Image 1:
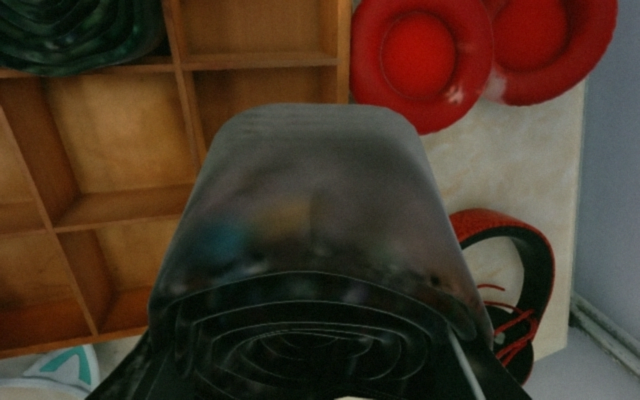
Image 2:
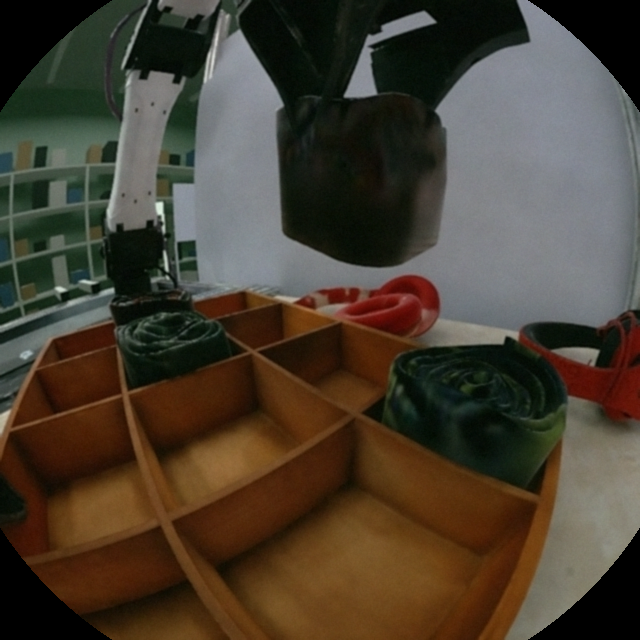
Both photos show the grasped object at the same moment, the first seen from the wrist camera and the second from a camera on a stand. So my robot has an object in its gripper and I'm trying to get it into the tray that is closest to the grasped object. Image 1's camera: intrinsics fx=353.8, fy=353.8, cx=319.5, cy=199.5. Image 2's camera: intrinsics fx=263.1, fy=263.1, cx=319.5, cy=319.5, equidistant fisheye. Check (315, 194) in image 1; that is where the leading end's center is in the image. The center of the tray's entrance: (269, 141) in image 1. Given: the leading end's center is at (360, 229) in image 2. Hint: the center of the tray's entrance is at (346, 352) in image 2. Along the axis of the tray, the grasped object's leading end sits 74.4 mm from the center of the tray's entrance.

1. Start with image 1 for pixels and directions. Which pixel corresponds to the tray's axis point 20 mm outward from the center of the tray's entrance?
(273, 152)

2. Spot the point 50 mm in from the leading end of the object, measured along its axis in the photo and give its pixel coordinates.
(315, 306)

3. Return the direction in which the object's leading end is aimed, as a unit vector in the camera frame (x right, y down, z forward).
[0.00, -0.69, 0.72]

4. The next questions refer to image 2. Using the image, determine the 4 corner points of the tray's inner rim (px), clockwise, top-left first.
(255, 351), (342, 321), (432, 351), (353, 411)

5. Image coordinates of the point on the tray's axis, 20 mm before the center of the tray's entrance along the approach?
(347, 322)

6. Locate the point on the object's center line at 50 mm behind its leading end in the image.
(367, 144)

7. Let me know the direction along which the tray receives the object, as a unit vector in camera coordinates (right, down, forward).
[0.01, 0.94, 0.33]

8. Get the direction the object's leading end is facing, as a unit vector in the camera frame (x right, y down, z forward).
[-0.02, 0.77, 0.64]

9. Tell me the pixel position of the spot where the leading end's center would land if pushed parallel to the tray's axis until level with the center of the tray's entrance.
(356, 347)

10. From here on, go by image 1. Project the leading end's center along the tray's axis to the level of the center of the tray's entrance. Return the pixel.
(287, 139)

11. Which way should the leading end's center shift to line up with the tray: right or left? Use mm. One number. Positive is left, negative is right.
10

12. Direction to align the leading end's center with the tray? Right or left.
left

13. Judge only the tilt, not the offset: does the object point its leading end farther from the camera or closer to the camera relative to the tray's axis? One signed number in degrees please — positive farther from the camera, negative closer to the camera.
-11.3

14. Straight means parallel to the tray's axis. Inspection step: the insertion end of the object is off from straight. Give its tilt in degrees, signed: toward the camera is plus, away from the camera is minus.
11.3°

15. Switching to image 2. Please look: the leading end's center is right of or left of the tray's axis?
right

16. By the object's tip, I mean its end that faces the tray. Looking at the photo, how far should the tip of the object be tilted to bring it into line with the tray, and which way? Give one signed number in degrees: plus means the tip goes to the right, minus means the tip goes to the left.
4.2°

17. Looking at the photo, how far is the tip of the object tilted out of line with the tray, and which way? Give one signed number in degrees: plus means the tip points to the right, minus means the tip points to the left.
-4.2°
